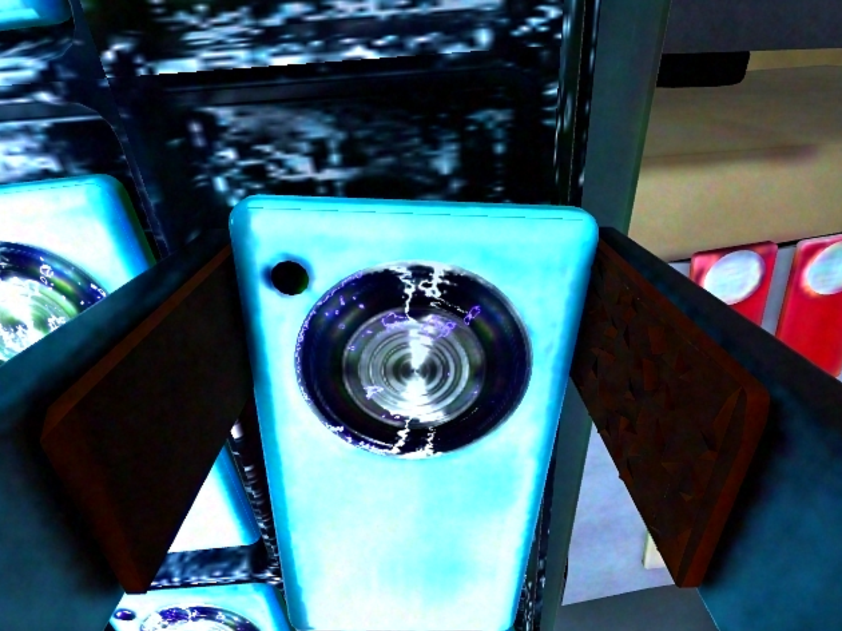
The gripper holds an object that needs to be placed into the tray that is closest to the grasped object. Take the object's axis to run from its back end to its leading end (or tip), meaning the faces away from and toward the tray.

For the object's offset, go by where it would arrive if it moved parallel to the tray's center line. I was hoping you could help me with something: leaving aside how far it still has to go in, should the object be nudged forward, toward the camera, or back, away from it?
forward
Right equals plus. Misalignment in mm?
6.5 mm
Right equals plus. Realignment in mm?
-6.5 mm
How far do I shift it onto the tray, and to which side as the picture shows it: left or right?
6.5 mm to the left
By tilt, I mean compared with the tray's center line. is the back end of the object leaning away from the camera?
no
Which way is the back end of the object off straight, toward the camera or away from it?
Toward the camera, by 1.7°.
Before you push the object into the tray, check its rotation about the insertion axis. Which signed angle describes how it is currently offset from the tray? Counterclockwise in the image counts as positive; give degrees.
-6.2°
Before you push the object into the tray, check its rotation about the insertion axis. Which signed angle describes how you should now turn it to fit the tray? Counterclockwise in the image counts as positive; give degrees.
+6.2°
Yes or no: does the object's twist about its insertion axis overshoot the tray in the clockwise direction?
Yes
